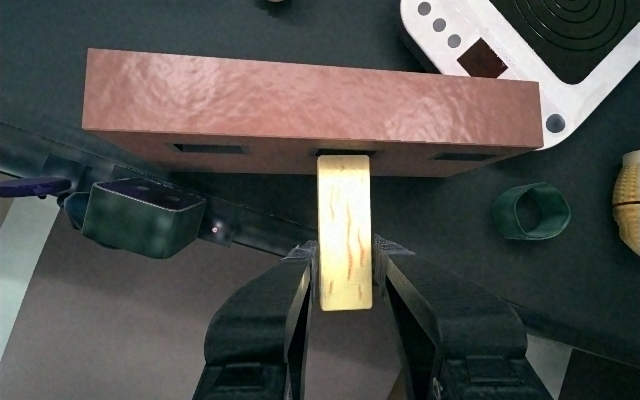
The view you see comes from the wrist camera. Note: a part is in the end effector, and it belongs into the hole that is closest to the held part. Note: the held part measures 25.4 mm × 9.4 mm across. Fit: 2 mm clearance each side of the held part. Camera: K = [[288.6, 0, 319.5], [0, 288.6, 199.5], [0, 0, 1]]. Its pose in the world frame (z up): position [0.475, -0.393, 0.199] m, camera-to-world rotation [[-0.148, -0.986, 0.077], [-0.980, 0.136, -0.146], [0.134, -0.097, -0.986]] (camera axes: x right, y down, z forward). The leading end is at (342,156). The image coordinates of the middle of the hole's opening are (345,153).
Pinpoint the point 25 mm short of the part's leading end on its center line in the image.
(343,206)
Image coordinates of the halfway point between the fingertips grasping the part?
(344,245)
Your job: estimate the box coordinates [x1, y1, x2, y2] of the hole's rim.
[314, 148, 378, 157]
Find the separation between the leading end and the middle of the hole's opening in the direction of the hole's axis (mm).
1.3 mm
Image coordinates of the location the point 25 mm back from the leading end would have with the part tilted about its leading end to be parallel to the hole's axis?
(343,205)
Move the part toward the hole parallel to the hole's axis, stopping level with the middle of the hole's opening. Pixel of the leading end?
(342,153)
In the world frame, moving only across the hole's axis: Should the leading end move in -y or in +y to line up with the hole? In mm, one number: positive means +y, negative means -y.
-1.4
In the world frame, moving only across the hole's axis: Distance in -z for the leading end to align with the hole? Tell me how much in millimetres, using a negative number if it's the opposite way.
-0.6
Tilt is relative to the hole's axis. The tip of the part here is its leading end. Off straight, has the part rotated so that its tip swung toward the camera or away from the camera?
Toward the camera
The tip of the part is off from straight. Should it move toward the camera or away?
away
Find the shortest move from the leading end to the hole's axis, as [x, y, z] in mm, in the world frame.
[-0.2, -1.4, 0.6]
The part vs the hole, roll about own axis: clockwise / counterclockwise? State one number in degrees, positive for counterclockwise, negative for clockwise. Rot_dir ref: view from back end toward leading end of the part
+3.9
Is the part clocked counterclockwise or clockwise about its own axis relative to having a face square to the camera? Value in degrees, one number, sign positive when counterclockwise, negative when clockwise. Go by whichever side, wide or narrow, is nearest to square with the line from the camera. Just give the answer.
-8.8
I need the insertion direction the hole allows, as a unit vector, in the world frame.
[0.99, -0.15, 0.00]
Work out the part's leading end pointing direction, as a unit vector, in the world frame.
[0.99, -0.12, 0.09]
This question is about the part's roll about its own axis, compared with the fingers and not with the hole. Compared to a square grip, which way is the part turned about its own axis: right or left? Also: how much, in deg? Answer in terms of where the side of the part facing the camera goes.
right, 6.1°
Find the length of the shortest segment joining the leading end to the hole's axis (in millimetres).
1.5 mm
